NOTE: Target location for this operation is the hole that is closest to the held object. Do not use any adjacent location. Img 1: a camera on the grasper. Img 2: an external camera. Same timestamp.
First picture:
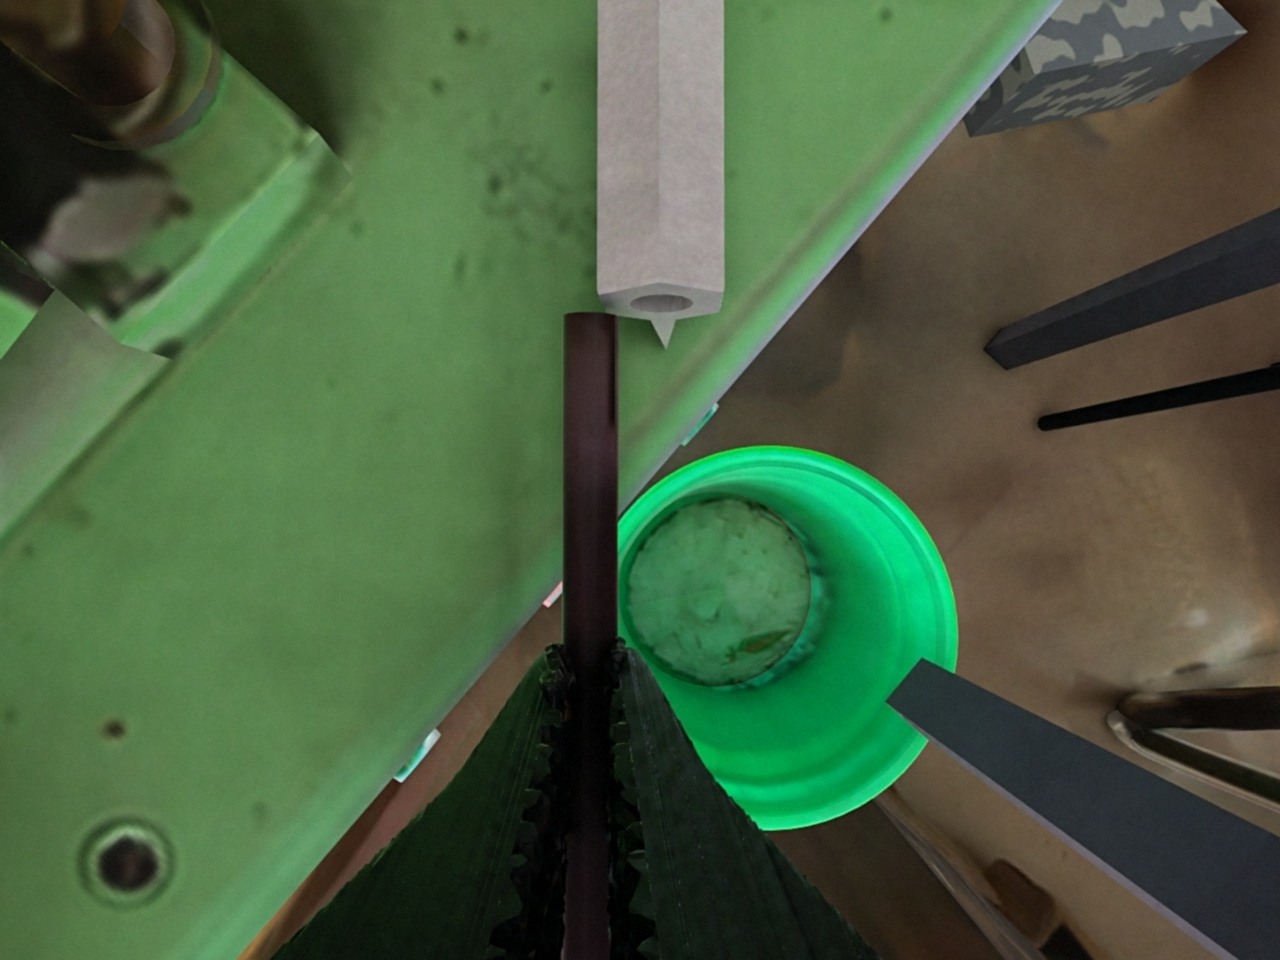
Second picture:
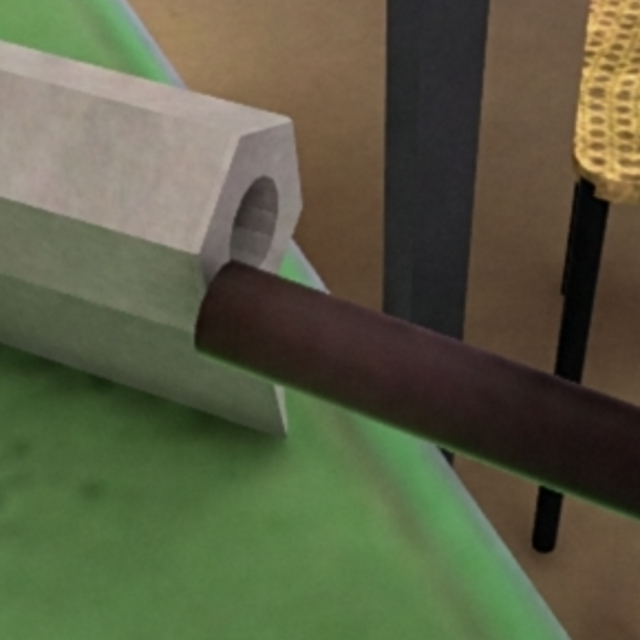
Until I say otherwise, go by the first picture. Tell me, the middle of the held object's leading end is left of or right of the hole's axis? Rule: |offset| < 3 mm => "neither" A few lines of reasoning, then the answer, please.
Leading end at [590, 316], hole at [661, 303]
Gap along the axis ≈ 1.9 mm
Pushed straight in, it lands at [590, 302]
Its miss has a component of 70.9 px left
Scale that way ≈ 7.43 px/mm
Offset = 70.9 / 7.43 = 9.5 mm
Final answer: Left

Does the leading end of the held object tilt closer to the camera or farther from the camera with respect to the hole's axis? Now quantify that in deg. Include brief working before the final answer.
Leading end at [590, 316]
50 mm back along its center line: [589, 682]
If it were straight, that would be at [589, 692]
The difference has a component of 8.5 px farther from the camera
At about 2.14 px/mm, that's 8.5 / 2.14 = 4.0 mm
Its back end leans asin(4.0 / 50) = 5° that way, so its leading end points closer to the camera
Final answer: 5° closer

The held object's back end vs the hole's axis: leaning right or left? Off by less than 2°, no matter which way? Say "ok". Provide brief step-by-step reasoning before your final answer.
Leading end at [590, 316]
50 mm back along its center line: [589, 682]
If it were straight, that would be at [589, 692]
The difference has a component of 1.6 px left
At about 7.41 px/mm, that's 1.6 / 7.41 = 0.2 mm
Its back end leans asin(0.2 / 50) = 0° that way
Final answer: ok
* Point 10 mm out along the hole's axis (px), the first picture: [661, 377]
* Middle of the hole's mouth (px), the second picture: [254, 228]
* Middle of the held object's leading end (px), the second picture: [218, 308]
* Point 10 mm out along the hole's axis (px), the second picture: [371, 261]
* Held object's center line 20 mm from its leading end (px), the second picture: [470, 401]
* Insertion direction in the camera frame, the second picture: [-0.93, -0.29, 0.21]
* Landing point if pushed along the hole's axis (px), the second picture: [195, 301]

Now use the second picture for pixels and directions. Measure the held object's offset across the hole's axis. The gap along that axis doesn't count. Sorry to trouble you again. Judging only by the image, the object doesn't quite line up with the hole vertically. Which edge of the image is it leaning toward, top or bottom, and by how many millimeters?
Bottom, 6.6 mm
